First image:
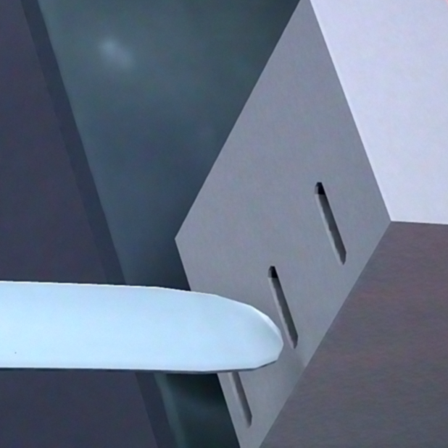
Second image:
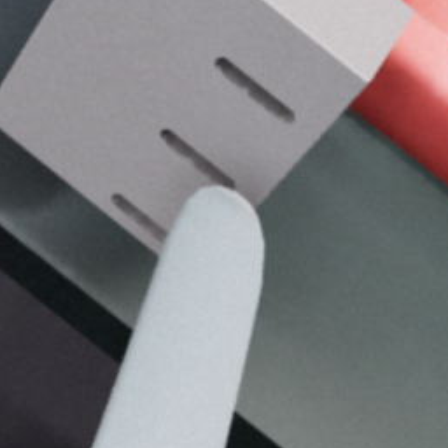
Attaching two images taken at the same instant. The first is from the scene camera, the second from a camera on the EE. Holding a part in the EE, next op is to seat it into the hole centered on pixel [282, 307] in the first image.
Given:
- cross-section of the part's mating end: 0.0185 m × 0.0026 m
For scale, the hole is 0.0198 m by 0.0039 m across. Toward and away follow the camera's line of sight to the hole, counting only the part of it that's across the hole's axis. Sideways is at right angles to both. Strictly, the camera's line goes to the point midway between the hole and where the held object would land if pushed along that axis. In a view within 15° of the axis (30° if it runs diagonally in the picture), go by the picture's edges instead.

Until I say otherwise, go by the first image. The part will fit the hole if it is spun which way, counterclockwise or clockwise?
clockwise

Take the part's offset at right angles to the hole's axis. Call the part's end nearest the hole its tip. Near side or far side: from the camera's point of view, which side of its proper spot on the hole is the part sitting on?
Near side

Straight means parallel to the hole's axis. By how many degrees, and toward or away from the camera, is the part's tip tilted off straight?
15 degrees, away from the camera.

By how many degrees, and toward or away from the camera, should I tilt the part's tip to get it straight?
15 degrees, toward the camera.

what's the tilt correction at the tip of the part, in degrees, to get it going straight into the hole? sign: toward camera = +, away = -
+15°

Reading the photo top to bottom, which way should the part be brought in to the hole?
Toward the top

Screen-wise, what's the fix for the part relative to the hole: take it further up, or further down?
Take it further up on the screen.
